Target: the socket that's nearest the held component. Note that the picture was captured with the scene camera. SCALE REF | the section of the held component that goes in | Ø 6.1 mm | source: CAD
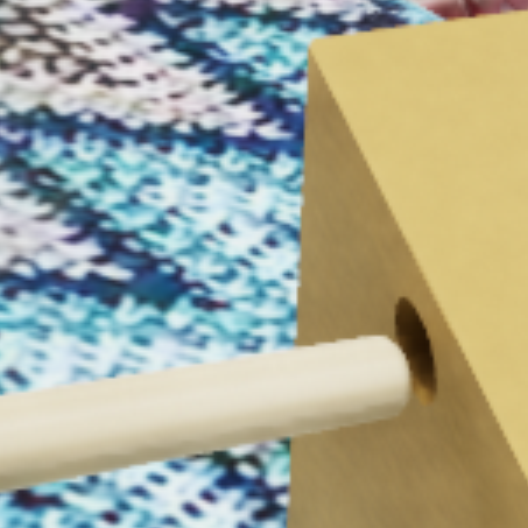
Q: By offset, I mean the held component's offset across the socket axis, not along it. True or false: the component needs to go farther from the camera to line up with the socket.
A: True
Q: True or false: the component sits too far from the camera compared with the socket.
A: False
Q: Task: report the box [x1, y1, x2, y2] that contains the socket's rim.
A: [395, 297, 436, 406]
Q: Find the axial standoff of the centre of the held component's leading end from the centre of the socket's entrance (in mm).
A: 3
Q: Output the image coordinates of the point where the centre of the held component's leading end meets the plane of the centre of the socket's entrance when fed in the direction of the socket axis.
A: (436, 365)
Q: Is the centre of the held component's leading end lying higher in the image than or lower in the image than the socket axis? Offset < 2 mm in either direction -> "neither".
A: neither
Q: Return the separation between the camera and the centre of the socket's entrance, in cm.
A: 14.5 cm
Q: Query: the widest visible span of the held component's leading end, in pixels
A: 83
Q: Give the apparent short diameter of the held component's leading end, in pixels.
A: 26
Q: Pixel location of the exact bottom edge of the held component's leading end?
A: (409, 413)
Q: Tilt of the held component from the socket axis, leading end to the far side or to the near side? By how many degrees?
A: 2.2° to the far side
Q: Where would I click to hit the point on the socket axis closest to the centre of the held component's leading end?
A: (381, 359)
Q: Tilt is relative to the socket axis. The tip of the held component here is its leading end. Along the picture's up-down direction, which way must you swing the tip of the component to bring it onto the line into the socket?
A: Upward
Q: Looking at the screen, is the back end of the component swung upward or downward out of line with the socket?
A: upward
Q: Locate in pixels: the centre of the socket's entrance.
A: (415, 352)
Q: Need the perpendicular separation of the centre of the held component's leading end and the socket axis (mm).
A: 5
